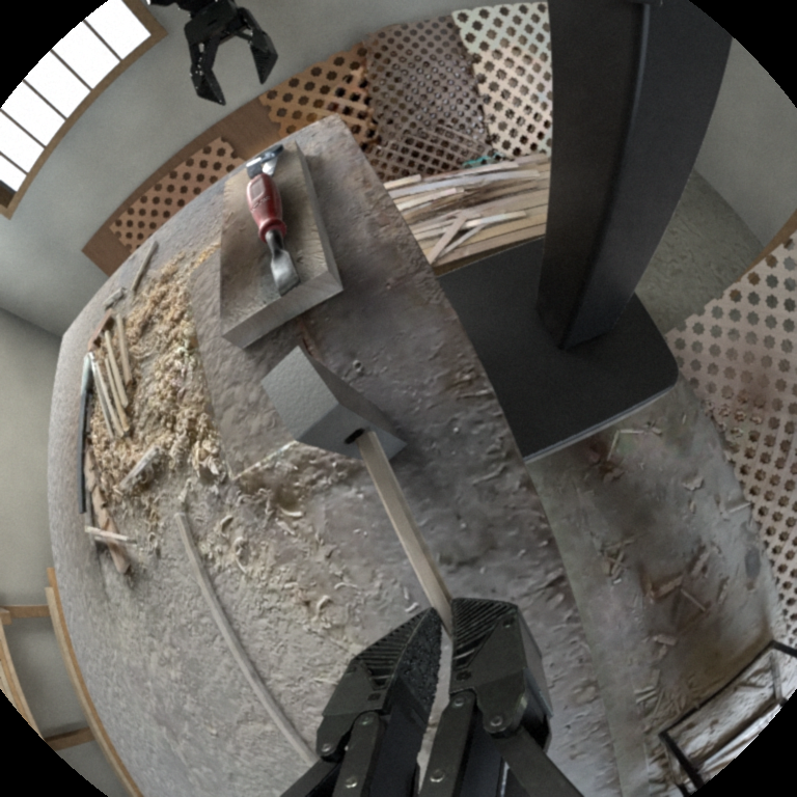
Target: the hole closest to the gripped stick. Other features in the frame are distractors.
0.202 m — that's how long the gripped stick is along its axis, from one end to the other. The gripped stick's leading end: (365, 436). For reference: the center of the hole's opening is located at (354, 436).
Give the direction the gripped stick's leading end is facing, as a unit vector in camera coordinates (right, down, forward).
[-0.42, -0.85, 0.31]
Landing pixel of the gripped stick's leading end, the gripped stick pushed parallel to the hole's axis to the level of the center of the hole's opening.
(362, 432)
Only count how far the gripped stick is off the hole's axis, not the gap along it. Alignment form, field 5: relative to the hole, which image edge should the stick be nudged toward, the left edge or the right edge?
Left edge
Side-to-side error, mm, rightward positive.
4.4 mm
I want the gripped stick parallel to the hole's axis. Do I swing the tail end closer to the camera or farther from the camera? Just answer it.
Closer
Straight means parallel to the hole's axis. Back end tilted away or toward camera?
away
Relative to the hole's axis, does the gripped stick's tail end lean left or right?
Left
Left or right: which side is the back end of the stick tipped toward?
Left
